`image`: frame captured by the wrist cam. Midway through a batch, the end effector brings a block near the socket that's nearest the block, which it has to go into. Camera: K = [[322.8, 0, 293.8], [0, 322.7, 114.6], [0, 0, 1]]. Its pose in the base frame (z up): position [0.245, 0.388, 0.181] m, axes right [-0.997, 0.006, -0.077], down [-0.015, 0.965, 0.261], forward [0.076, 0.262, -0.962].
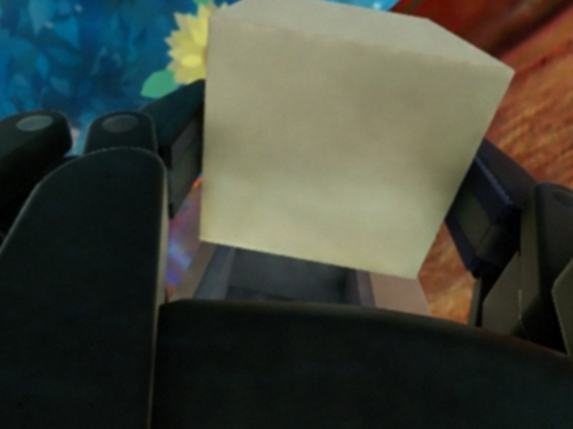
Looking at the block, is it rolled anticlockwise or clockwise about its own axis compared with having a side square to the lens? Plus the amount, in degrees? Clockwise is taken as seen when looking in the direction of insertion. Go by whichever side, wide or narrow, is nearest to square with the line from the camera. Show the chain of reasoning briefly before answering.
Across its leading end, its midline runs from (228, 175) to (394, 206)
Square to the camera, that would run from (230, 170) to (395, 212)
So it's rolled about 6° anticlockwise
Answer: anticlockwise, 6°
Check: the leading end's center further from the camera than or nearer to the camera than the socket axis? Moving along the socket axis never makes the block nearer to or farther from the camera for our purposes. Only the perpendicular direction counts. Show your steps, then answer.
Leading end at (311, 190), socket at (290, 285)
Gap along the axis ≈ 52.1 mm
Pushed straight in, it lands at (284, 306)
Its miss has a component of 21.2 px nearer to the camera
Scale that way ≈ 1.93 px/mm
Offset = 21.2 / 1.93 = 11.0 mm
Answer: nearer
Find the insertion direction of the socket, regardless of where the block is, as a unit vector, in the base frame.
[0.19, 0.98, 0.00]
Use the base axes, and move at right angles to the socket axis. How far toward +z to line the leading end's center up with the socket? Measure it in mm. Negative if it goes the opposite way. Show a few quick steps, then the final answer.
Move to the right ≈ 0.5 mm, along [-0.98, 0.19, 0.08]
Move further from the camera ≈ 11.0 mm, along [-0.08, 0.02, -1.00]
z: 0.5 × 0.08 + 11.0 × -1.0 = -11.0 mm
Answer: -11.0
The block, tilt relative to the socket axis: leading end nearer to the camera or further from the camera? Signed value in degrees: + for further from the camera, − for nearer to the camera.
11
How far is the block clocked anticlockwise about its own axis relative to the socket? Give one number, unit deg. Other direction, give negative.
1
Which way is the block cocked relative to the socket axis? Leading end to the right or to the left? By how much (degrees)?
0°
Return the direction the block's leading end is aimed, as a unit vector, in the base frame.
[0.18, 0.97, -0.18]
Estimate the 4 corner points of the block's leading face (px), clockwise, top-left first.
(246, 134), (381, 159), (415, 281), (198, 241)
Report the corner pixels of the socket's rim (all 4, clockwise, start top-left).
(238, 228), (353, 253), (371, 374), (195, 334)
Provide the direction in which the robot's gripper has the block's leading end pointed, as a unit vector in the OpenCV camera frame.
[-0.16, 0.88, 0.44]
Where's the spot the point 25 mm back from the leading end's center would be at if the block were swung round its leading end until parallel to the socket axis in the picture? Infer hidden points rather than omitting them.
(326, 124)
